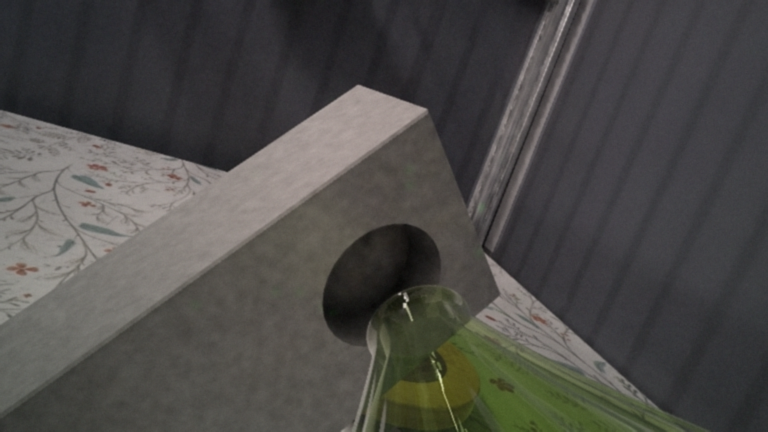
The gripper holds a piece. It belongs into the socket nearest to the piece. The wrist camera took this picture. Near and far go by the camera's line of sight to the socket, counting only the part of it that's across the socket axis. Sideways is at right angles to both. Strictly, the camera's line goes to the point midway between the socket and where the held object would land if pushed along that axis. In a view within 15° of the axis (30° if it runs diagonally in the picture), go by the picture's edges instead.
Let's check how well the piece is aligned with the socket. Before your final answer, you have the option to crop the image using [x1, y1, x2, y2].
[260, 132, 560, 432]
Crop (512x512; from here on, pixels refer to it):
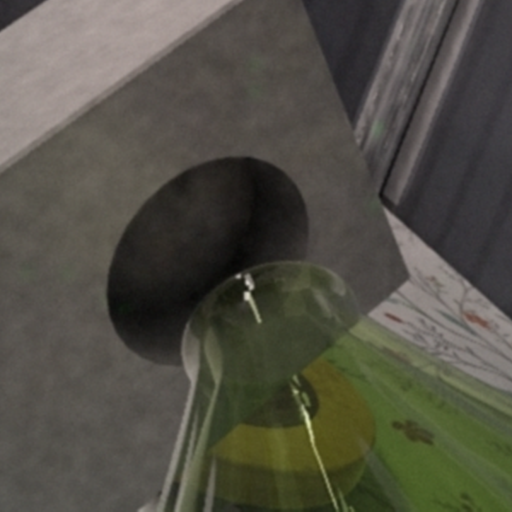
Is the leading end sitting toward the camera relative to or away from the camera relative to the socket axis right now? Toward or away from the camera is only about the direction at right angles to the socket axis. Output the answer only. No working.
away
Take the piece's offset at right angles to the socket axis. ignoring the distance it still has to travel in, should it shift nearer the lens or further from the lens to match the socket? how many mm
nearer the lens, 7 mm
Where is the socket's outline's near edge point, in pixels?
[145, 201]
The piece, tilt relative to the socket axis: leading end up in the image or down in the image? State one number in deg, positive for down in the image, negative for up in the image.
-17.4
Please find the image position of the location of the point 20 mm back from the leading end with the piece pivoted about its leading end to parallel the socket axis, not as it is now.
[343, 399]
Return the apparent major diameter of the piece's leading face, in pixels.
182 px
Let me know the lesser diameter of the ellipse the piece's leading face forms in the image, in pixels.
130 px
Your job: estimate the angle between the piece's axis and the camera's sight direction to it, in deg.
45.5 deg
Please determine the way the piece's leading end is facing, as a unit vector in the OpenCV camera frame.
[-0.23, -0.50, 0.83]
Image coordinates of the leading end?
[269, 329]
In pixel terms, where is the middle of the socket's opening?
[213, 264]
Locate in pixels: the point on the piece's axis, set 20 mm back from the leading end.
[306, 420]
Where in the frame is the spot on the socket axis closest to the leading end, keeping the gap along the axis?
[255, 303]
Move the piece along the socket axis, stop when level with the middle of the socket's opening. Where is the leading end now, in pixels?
[227, 290]
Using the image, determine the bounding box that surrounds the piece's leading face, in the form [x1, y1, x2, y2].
[180, 256, 355, 396]
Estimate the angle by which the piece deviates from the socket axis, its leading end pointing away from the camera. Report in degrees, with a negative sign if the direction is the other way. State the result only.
5.6
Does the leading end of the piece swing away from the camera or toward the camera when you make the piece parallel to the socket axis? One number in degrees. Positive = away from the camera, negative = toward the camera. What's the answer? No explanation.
-5.6
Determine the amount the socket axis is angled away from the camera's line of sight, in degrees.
43.0 deg
